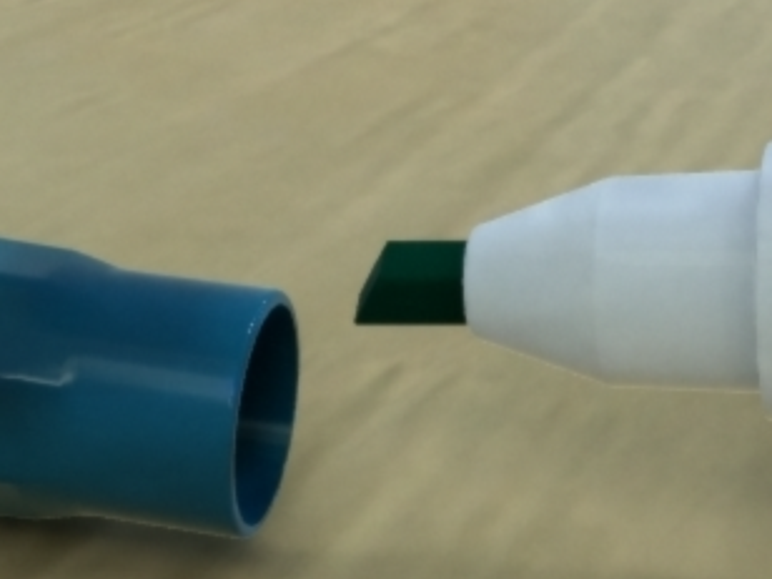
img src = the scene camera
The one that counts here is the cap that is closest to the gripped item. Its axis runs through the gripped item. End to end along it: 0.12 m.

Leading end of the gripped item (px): [351, 292]
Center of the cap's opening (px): [266, 414]
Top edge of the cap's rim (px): [282, 303]
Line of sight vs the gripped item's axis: 75 degrees
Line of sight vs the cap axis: 76 degrees
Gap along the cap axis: 3 mm
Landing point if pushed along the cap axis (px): [298, 285]
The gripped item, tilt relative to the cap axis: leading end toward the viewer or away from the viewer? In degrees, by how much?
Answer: Away, 2 degrees
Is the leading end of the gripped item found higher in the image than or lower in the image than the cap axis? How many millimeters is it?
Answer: Higher, 8 mm
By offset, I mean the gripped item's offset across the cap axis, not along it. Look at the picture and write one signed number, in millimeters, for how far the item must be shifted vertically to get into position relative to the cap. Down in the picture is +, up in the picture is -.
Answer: +8 mm
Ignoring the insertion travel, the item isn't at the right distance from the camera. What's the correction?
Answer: Bring it closer to the camera.
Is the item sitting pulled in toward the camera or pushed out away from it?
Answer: Pushed out away from the camera, 3 mm.
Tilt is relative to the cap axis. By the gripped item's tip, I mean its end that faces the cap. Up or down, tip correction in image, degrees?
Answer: Up 7°
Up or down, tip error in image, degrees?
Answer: Down 7°
